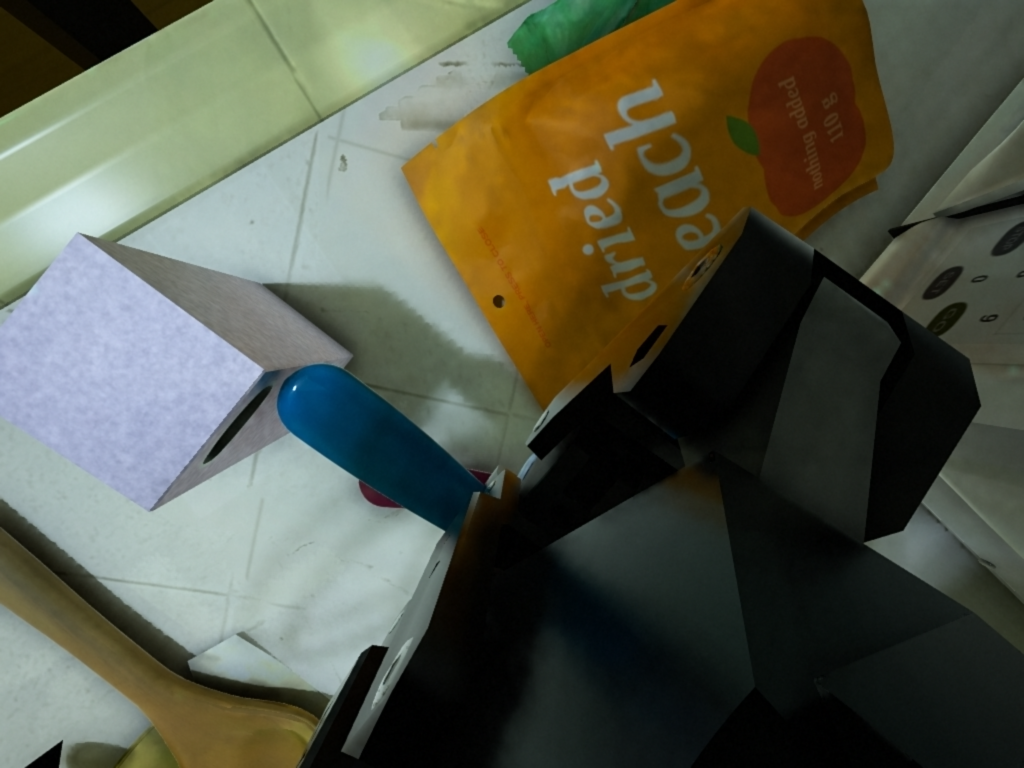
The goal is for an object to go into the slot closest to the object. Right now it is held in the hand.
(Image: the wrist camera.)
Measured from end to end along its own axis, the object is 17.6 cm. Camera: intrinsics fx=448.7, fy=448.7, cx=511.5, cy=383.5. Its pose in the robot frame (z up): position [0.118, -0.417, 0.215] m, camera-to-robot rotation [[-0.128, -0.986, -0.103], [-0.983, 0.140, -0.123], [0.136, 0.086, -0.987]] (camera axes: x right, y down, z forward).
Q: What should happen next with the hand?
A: Shift the object 16.7 mm toward the bottom of the picture and 6.5 mm to the far side. Then guide it straight in.
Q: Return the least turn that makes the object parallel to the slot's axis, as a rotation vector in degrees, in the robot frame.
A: [-1, 1, 0]
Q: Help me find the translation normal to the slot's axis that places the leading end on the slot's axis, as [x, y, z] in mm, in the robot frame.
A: [-12.3, 13.0, -0.8]
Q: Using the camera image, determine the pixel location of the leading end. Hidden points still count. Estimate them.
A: (287,379)
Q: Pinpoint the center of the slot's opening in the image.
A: (238,424)
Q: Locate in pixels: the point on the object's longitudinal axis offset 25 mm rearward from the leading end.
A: (362,434)
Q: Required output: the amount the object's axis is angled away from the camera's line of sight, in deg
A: 79.2°
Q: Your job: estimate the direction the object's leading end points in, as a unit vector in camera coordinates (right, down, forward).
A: [-0.76, -0.63, -0.18]
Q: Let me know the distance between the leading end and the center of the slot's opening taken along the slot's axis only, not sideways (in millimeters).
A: 2.6 mm
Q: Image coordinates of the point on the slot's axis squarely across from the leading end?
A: (246,430)
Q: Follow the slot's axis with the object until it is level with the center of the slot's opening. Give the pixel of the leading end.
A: (279,373)
